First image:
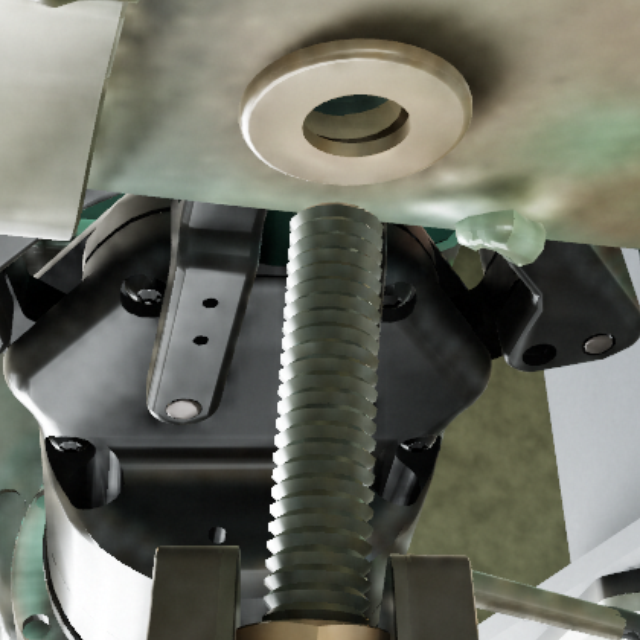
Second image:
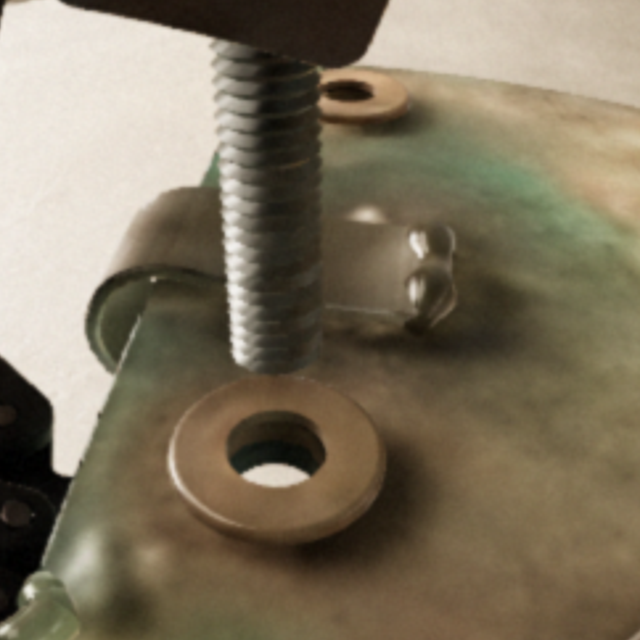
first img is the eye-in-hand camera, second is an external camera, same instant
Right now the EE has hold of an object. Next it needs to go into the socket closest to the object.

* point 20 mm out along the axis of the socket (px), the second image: (276, 304)

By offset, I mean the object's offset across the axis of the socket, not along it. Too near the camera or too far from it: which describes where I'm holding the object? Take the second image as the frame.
Too far from it.
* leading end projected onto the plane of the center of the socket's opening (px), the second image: (277, 429)
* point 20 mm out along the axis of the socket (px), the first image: (369, 299)
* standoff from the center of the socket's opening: 11 mm

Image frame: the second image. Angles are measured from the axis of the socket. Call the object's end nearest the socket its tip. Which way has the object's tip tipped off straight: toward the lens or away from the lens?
Toward the lens, by 5°.

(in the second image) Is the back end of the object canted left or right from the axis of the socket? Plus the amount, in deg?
left, 2°
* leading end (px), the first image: (337, 221)
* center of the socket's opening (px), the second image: (276, 447)
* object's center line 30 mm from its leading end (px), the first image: (321, 520)
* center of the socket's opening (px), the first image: (357, 126)
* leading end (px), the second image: (277, 353)
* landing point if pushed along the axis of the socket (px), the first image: (331, 124)
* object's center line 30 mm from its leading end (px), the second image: (266, 68)

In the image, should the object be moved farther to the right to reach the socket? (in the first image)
Yes

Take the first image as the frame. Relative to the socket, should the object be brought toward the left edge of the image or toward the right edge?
It should be brought toward the right edge.
